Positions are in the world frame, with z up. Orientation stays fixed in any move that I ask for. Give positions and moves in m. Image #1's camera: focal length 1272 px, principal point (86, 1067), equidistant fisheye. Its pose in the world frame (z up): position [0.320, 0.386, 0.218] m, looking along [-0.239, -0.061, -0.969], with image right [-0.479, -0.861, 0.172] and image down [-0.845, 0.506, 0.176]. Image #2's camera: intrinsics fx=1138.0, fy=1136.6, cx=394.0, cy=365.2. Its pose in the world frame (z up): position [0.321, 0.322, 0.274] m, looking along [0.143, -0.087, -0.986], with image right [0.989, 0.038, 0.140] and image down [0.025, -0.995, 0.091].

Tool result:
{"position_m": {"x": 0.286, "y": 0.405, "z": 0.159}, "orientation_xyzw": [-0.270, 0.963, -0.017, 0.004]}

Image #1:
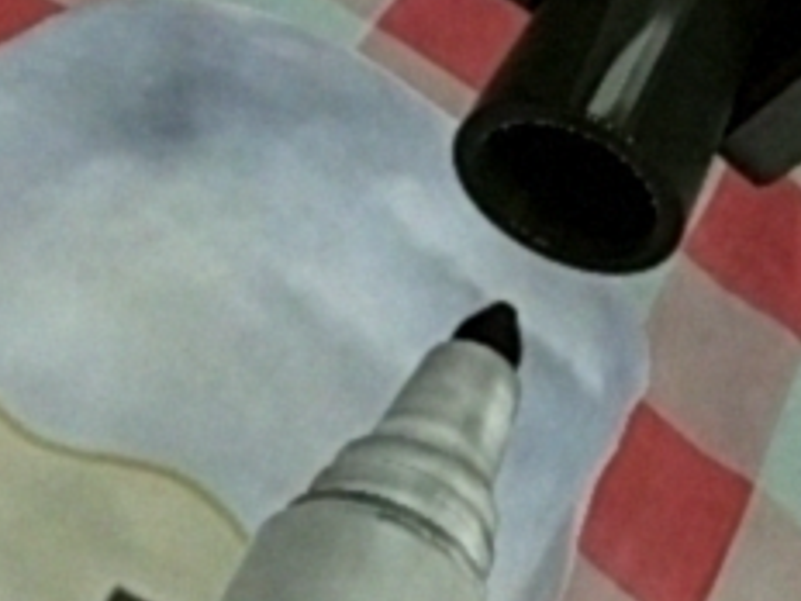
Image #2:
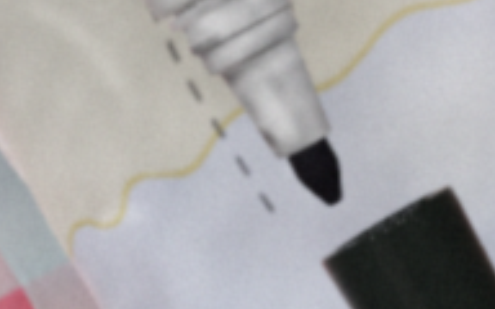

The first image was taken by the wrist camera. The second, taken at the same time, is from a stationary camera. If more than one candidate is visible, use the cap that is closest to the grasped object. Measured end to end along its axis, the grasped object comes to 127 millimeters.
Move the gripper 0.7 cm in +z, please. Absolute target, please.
{"x": 0.286, "y": 0.405, "z": 0.166}
